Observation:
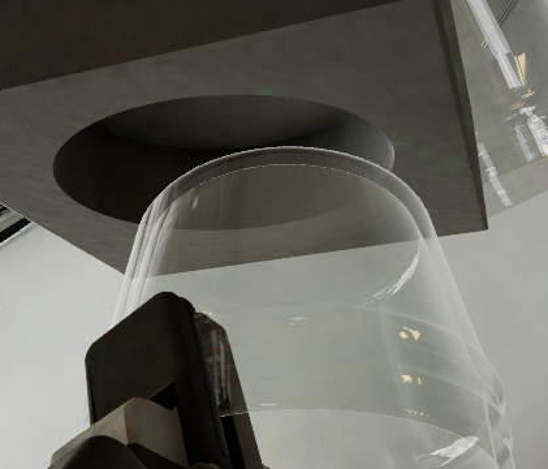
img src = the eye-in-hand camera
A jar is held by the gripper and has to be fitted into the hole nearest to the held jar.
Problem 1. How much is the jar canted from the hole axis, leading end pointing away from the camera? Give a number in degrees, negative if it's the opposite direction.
19

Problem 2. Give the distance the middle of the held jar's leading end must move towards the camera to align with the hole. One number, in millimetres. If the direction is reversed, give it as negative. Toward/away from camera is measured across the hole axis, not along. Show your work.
Leading end at (282, 238), hole at (224, 174)
Gap along the axis ≈ 14.7 mm
Pushed straight in, it lands at (278, 180)
Its miss has a component of 9.0 px further from the camera
Scale that way ≈ 1.61 px/mm
Offset = 9.0 / 1.61 = 5.6 mm
Final answer: 5.6

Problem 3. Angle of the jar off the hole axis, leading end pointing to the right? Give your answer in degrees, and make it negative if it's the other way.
1
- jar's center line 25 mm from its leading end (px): (286, 329)
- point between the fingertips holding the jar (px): (154, 337)
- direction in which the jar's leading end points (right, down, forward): [0.00, -0.79, 0.61]
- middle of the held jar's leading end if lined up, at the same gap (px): (226, 233)
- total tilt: 19°
